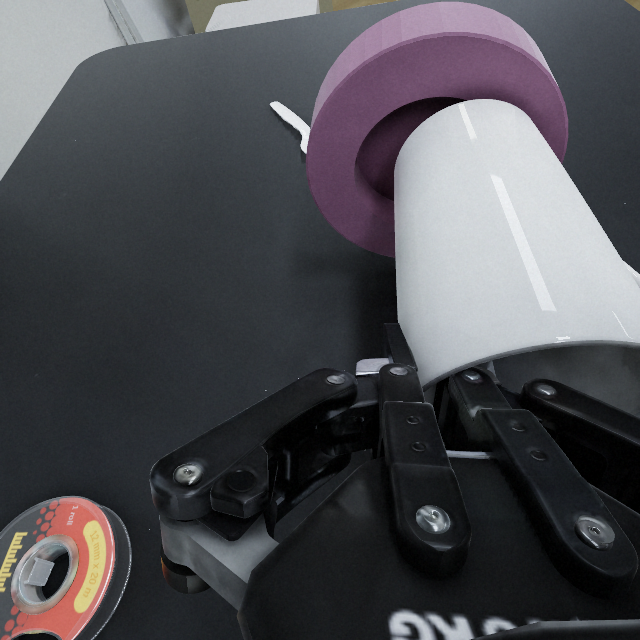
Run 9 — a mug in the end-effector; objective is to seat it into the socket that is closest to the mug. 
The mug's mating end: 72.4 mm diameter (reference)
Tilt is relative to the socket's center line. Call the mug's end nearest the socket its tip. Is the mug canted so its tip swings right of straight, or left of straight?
Left
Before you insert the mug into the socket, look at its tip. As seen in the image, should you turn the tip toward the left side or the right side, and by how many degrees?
The right side, 3 degrees
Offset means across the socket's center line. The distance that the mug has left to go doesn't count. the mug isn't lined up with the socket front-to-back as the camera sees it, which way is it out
forward, toward the camera
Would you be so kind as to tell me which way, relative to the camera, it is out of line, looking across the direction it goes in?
Toward the camera
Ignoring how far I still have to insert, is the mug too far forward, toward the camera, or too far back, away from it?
It's too far forward.
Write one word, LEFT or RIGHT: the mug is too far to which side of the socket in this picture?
RIGHT
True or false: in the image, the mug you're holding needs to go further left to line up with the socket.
True
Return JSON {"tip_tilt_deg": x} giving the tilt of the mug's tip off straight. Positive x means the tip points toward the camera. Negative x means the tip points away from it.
{"tip_tilt_deg": 4}
